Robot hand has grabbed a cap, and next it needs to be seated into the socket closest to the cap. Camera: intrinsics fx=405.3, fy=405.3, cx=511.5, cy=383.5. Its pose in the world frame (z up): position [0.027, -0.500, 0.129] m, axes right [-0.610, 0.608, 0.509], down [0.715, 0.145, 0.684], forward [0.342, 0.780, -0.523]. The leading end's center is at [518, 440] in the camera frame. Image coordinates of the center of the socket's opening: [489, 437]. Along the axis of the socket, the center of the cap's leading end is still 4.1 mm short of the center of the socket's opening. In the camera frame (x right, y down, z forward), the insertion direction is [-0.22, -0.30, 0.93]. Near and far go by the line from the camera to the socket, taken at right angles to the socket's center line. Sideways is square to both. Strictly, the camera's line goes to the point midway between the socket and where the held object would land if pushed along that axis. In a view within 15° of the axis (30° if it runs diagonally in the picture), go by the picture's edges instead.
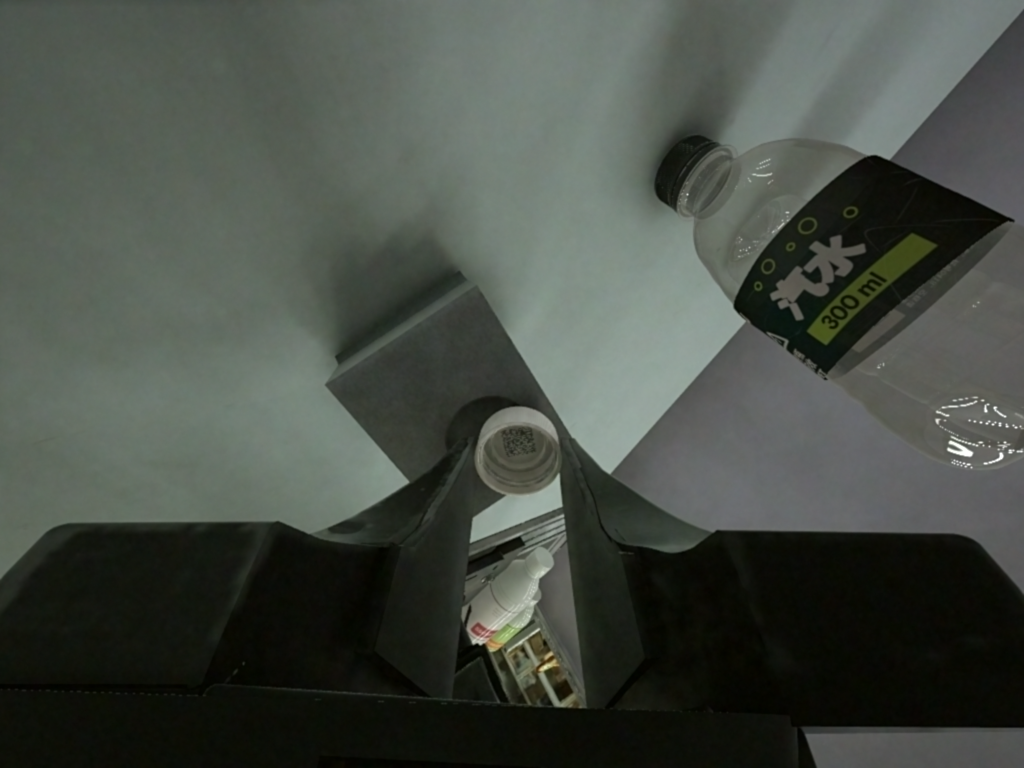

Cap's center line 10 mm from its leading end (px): [518, 454]
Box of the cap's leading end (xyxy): [480, 405, 557, 472]
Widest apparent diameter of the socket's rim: 89 px
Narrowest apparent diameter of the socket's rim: 79 px
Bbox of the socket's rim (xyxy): [445, 396, 532, 476]
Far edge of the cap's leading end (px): [532, 470]
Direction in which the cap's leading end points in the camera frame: [0.03, -0.38, 0.93]
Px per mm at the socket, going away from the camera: 2.4
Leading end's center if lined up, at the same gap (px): [491, 442]
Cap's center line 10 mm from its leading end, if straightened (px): [525, 452]
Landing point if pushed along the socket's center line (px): [516, 435]

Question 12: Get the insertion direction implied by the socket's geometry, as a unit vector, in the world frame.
[0.24, 0.55, -0.80]

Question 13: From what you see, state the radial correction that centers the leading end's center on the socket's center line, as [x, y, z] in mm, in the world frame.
[5.7, -7.8, -3.6]

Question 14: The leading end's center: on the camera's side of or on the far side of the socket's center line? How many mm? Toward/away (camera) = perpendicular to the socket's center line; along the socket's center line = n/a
4 mm to the far side

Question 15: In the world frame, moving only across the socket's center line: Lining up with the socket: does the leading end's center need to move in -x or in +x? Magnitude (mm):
6 mm +x

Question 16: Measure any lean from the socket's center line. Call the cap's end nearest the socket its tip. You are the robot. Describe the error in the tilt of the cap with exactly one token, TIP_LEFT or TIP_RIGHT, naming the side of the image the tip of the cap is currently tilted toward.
TIP_RIGHT

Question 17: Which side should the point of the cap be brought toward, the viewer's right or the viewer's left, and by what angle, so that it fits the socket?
The viewer's left, 15.3°
